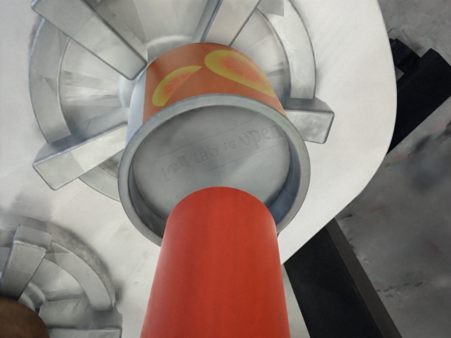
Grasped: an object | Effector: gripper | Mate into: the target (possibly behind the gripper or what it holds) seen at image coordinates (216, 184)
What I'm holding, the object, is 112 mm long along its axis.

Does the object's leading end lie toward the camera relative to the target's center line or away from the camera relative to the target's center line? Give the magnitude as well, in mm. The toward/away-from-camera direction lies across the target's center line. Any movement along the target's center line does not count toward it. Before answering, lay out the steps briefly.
Leading end at (221, 231), target at (216, 184)
Gap along the axis ≈ 19.3 mm
Pushed straight in, it lands at (213, 196)
Its miss has a component of 11.1 px away from the camera
Scale that way ≈ 2.38 px/mm
Offset = 11.1 / 2.38 = 4.7 mm
=> 4.7 mm away
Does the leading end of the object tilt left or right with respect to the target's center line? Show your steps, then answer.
Leading end at (221, 231)
30 mm back along its center line: (217, 299)
If it were straight, that would be at (235, 304)
The difference has a component of 16.4 px left
At about 3.87 px/mm, that's 16.4 / 3.87 = 4.2 mm
Its rear end leans asin(4.2 / 30) = 8° that way, so its leading end points right
=> right
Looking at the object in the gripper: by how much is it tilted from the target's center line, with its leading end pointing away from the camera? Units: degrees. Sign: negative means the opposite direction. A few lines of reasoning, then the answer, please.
If it were straight, the object would be seen about 40° from end-on
It's seen about 35° from end-on
Its rear end leans 40 - 35 = 5° toward the camera, so its leading end points away from the camera
=> 5
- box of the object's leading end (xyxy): [166, 184, 275, 273]
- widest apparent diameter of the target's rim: 172 px
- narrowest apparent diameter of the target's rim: 143 px
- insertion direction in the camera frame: [-0.14, -0.52, 0.84]
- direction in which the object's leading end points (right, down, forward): [0.02, -0.47, 0.88]
